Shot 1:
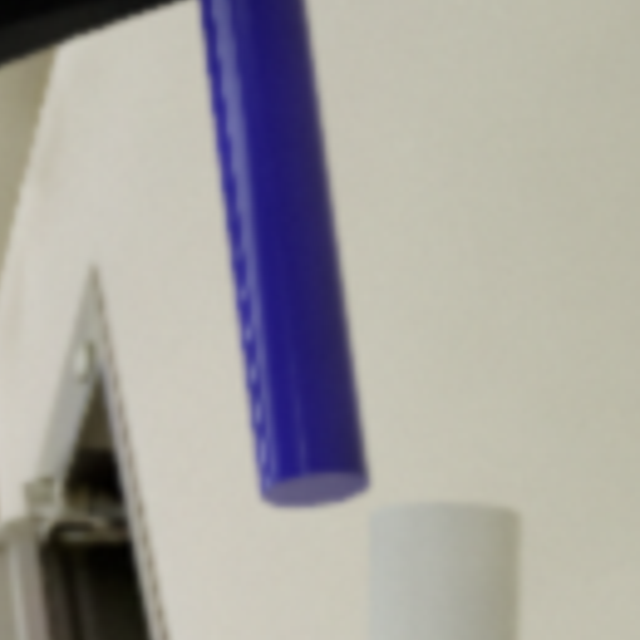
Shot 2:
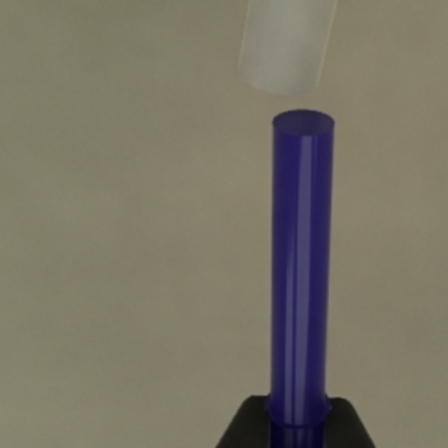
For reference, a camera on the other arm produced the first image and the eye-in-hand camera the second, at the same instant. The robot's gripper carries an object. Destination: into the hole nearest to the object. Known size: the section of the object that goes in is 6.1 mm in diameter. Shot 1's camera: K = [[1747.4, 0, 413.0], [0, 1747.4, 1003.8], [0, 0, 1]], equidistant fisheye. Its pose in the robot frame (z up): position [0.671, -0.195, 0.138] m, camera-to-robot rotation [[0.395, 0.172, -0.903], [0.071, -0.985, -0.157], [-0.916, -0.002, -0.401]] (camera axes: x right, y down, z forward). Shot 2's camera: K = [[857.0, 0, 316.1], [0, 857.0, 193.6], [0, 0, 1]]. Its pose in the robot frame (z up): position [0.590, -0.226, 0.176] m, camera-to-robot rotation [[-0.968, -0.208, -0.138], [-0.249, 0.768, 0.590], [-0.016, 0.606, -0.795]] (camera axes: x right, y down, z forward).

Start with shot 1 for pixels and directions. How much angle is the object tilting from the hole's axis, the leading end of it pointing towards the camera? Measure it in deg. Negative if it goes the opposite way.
7

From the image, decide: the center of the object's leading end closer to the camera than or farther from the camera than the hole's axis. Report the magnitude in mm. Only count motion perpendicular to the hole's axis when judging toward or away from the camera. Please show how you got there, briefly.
Shot 1: leading end at (316, 490), hole at (446, 514)
Shot 2: leading end at (303, 122), hole at (278, 74)
Let g be the gap along the axis, d the offset away from shot 1's camera, and s the offset to the right in shot 1
s ≈ -7.0 mm
In shot 1 it looks 1.2 mm out along the axis: 0.99 g - 0.15 d - 0.01 s = 1.2
In shot 2 it looks 3.2 mm across the axis (right is positive): 0.91 d - 0.42 s = 3.2
Solving: g = 1.2 mm, d = 0.3 mm
Final answer: Farther, 0.3 mm

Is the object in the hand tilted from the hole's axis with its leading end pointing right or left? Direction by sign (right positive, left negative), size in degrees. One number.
9

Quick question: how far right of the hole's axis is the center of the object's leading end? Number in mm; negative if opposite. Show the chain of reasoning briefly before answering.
Leading end at (316, 490), hole at (446, 514)
Gap along the axis ≈ 1.2 mm
Pushed straight in, it lands at (315, 513)
Its miss has a component of 130.7 px left
Scale that way ≈ 18.55 px/mm
Offset = 130.7 / 18.55 = 7.0 mm
Final answer: -7.0
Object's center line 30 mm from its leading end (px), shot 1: (256, 27)
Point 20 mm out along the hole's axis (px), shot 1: (452, 168)
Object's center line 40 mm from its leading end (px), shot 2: (297, 426)
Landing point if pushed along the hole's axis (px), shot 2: (305, 111)

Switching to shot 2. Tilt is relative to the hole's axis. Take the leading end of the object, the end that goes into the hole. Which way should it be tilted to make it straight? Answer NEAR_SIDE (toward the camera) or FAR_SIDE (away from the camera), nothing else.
NEAR_SIDE

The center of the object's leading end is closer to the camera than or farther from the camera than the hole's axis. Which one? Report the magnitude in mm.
Closer, 6.2 mm

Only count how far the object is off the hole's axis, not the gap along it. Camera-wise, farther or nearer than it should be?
Nearer
